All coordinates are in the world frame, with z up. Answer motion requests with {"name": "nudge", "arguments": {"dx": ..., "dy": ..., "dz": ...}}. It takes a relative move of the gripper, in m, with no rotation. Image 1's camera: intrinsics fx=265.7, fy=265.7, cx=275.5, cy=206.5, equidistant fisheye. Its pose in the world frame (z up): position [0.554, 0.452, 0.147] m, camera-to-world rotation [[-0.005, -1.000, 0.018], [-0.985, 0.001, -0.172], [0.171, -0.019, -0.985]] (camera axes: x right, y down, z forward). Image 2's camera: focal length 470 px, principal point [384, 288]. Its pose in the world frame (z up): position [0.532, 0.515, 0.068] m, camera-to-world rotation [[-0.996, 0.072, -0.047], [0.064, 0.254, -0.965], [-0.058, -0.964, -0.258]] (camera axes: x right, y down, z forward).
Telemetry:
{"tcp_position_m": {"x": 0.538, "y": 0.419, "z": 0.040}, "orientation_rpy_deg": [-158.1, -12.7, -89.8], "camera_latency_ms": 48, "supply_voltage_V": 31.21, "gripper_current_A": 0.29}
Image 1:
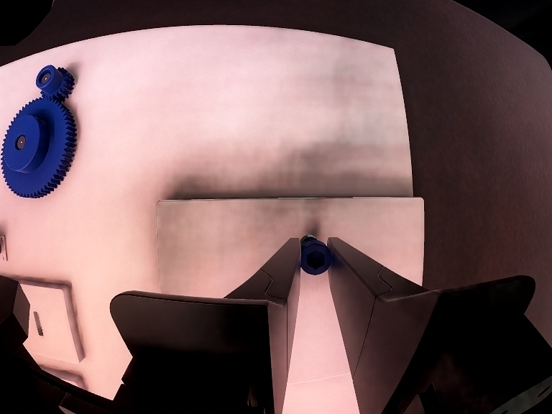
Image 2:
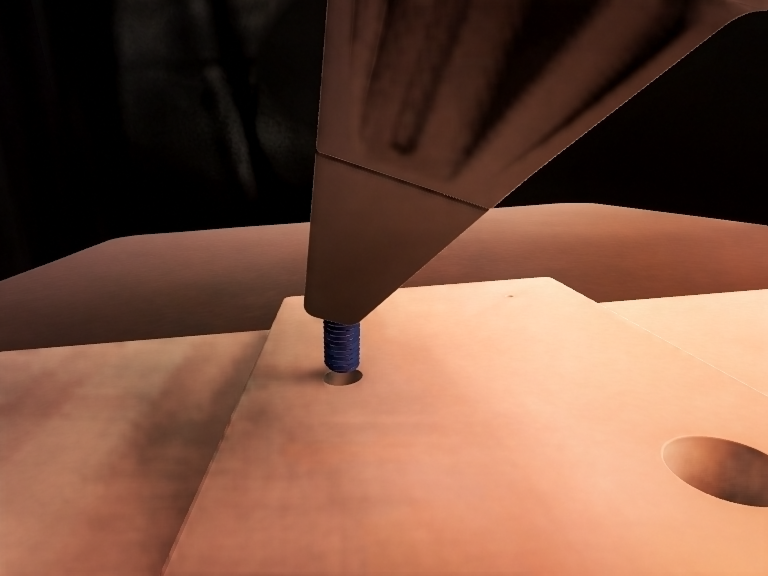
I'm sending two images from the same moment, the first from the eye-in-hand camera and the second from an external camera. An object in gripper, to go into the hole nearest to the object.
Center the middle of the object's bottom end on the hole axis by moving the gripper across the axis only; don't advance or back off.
{"name": "nudge", "arguments": {"dx": 0.000, "dy": 0.000, "dz": 0.000}}
